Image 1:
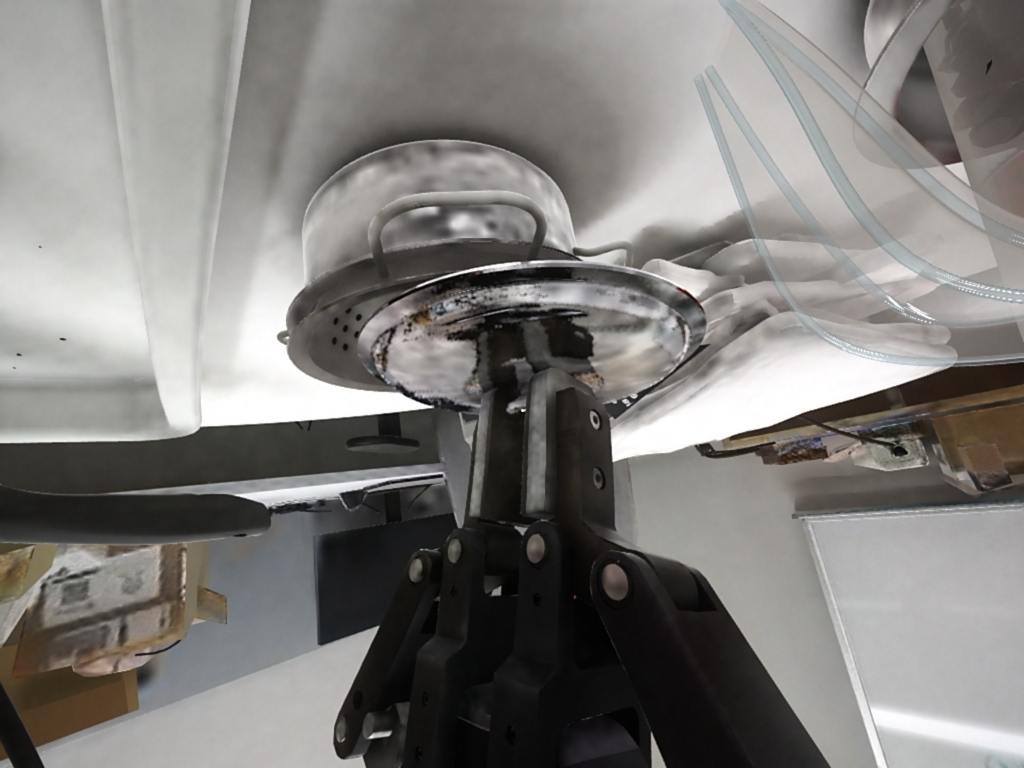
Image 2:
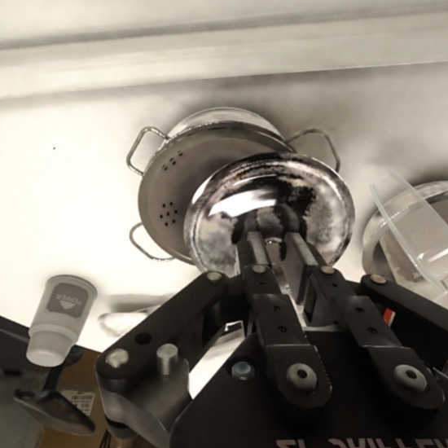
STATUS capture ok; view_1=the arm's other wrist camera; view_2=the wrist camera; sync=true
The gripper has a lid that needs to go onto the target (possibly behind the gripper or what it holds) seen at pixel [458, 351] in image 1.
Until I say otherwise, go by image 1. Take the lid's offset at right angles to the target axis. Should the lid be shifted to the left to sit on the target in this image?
Yes
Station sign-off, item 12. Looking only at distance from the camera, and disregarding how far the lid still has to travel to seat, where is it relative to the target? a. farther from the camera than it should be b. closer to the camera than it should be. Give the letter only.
b
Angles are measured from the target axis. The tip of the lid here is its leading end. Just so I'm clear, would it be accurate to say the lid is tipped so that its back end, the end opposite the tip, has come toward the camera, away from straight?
Yes
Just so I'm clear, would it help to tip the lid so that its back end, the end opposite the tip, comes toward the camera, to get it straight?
No
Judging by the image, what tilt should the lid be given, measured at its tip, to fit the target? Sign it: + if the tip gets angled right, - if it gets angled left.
-6°
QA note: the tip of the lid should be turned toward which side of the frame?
Left
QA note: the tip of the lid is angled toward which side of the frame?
Right
